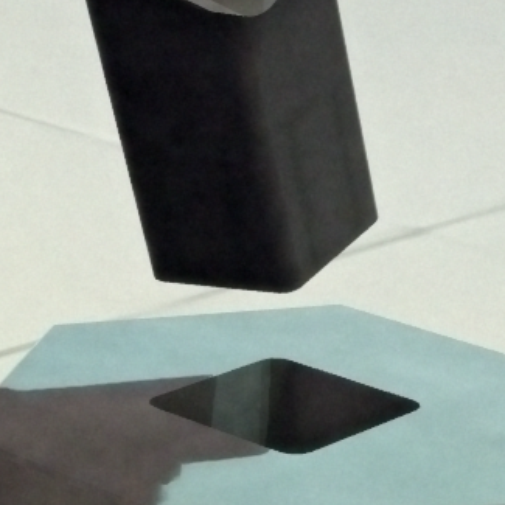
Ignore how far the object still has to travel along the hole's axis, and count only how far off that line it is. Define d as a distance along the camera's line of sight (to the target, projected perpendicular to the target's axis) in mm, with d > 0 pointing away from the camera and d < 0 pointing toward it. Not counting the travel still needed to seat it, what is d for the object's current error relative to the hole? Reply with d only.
-3.5
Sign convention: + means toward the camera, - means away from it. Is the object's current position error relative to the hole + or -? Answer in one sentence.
The error is +.
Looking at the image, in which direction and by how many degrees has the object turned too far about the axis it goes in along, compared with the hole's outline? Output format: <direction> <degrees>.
counterclockwise 7.7
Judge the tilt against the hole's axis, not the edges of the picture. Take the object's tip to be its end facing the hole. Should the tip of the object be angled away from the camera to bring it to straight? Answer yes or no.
no
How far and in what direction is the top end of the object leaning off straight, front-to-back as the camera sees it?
7.6° toward the camera
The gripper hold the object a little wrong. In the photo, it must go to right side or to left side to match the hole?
Right side
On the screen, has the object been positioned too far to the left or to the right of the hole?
It has been positioned too far to the left.
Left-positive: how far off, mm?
3.0 mm
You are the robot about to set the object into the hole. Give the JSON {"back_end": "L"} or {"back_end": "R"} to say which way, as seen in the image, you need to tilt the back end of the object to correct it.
{"back_end": "R"}
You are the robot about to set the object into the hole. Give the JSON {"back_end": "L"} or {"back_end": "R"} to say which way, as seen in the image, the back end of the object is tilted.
{"back_end": "L"}
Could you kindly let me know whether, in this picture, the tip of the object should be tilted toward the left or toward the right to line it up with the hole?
The tip should be tilted toward the left.
